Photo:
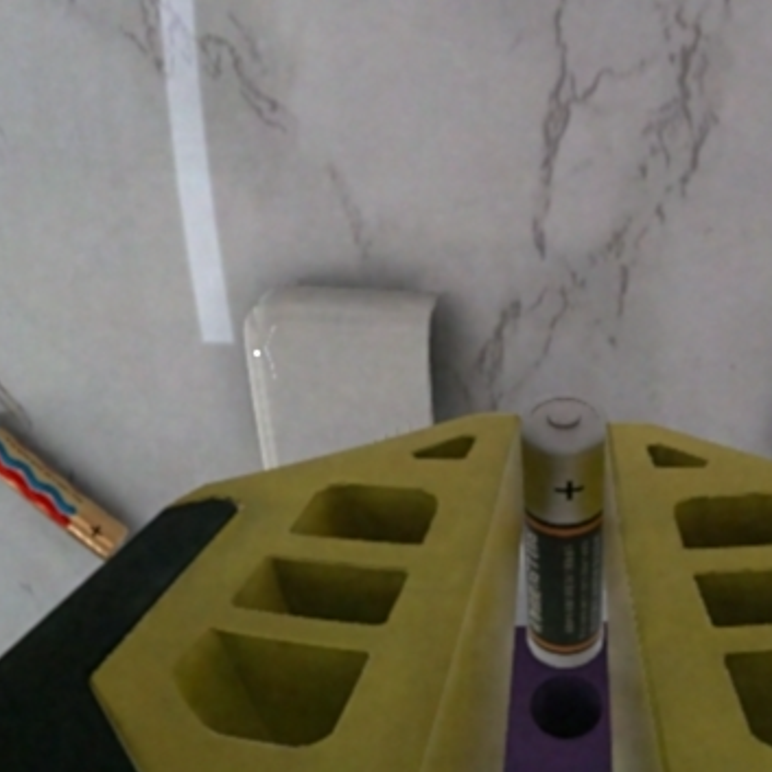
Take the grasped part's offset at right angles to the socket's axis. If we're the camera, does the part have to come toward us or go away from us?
toward us

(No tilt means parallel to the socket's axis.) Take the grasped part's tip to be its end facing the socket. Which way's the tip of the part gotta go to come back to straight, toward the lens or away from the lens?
Away

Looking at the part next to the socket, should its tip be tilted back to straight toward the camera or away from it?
Its tip should be tilted back away from the camera.

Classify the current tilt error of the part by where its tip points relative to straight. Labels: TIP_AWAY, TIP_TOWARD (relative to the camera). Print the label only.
TIP_TOWARD
